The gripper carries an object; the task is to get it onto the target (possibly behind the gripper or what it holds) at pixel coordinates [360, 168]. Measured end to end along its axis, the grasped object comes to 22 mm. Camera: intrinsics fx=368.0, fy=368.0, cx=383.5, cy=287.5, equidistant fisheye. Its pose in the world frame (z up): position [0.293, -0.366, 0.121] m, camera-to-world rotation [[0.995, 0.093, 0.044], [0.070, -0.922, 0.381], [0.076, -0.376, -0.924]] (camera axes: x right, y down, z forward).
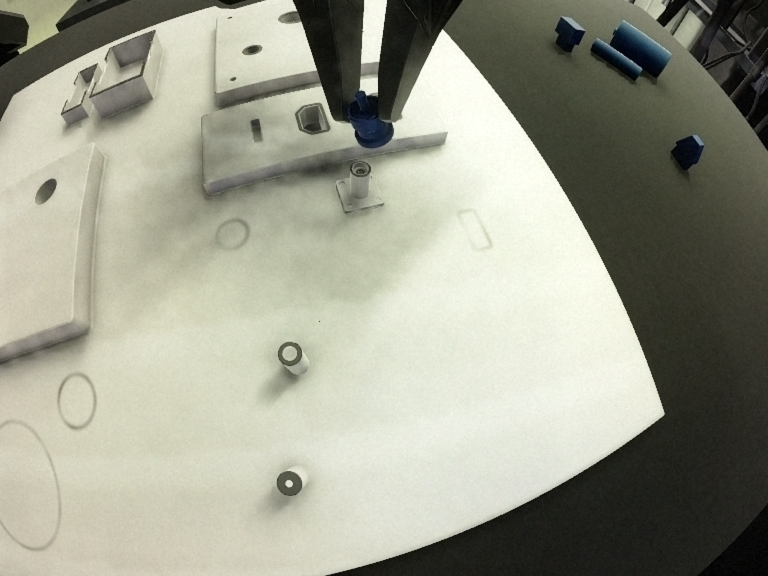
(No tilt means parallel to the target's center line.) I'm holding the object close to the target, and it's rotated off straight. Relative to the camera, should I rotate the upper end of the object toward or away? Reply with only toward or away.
away

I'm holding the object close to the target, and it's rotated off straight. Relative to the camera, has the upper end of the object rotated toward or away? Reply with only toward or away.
toward

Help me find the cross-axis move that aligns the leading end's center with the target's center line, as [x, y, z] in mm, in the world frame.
[-4.6, -4.7, 0.0]

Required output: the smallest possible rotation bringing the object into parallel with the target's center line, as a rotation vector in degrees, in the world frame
[-7, 16, 0]

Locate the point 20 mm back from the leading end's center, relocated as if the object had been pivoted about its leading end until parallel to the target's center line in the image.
(378,92)

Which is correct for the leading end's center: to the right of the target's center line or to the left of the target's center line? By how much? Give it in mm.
right, 4.8 mm

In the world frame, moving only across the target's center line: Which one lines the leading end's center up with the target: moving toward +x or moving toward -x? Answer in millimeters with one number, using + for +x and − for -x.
-4.6

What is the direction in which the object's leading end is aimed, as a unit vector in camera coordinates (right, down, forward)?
[0.21, 0.28, 0.94]

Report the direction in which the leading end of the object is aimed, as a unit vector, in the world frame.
[0.28, 0.11, -0.95]

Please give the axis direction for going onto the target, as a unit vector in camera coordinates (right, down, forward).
[-0.08, 0.38, 0.92]

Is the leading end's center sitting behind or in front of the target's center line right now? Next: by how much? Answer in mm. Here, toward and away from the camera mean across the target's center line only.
behind, 4.4 mm

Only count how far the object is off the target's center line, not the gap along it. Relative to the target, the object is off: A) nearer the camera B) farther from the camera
B

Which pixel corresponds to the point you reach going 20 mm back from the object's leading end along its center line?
(361,97)

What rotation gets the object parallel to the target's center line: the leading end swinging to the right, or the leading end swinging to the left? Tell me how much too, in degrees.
left, 16°

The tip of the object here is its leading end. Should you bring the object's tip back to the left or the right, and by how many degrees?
The left, 16°

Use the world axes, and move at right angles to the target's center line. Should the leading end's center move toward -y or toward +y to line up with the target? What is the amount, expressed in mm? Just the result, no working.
-y, 4.7 mm

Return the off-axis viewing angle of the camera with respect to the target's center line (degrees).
41°

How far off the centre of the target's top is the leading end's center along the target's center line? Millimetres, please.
15.1 mm

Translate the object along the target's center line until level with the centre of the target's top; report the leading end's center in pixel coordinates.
(373,160)
